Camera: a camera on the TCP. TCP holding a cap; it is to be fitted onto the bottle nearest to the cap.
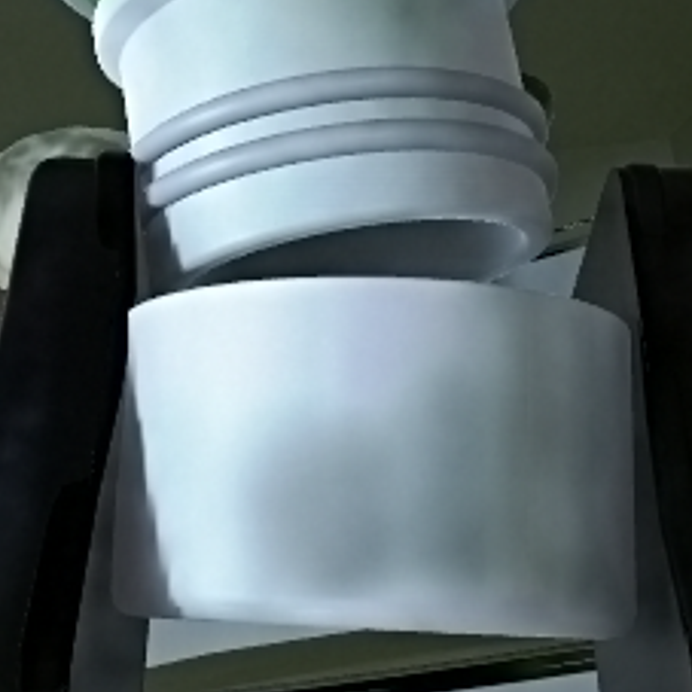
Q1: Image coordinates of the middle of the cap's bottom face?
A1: [367, 335]
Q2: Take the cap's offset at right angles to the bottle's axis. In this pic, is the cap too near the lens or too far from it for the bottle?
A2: Too near
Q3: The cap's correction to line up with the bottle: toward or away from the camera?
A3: Away
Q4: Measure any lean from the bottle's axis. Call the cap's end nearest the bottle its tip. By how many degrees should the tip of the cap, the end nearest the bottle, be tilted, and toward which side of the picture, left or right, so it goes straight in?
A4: 11° to the left
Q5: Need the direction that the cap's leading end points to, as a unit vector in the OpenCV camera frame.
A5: [0.05, -0.97, 0.25]
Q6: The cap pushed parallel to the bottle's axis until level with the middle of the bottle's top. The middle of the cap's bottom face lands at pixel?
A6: [353, 261]
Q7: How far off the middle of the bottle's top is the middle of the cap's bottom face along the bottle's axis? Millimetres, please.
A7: 4.6 mm
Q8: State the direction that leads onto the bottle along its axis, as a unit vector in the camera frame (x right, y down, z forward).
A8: [-0.14, -0.95, 0.27]
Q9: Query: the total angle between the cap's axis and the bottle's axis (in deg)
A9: 11°
